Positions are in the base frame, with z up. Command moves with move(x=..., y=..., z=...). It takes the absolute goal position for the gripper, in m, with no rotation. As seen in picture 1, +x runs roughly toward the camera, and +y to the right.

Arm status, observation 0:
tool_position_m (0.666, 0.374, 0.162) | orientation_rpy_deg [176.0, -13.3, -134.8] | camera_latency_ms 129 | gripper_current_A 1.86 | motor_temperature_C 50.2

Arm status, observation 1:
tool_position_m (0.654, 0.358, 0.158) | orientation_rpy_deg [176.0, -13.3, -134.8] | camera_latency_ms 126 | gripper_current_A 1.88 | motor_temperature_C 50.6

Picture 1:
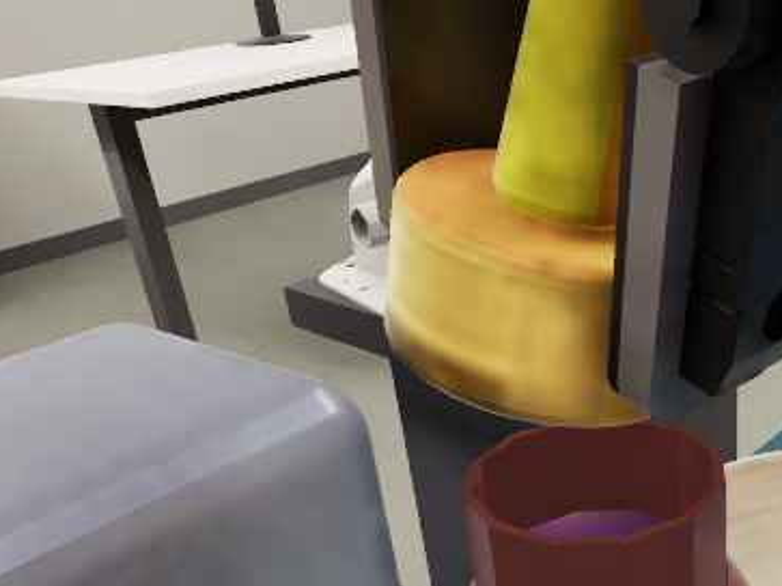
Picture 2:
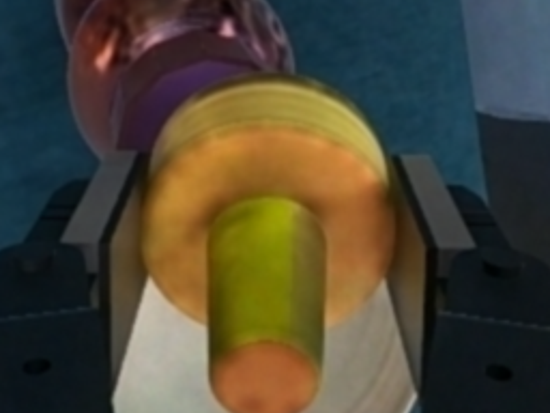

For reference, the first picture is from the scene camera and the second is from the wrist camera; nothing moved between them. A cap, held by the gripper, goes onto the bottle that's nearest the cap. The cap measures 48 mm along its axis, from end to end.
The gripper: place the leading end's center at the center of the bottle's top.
move(x=0.659, y=0.364, z=0.142)
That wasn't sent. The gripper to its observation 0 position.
move(x=0.666, y=0.374, z=0.162)
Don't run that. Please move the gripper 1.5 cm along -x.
move(x=0.639, y=0.358, z=0.158)
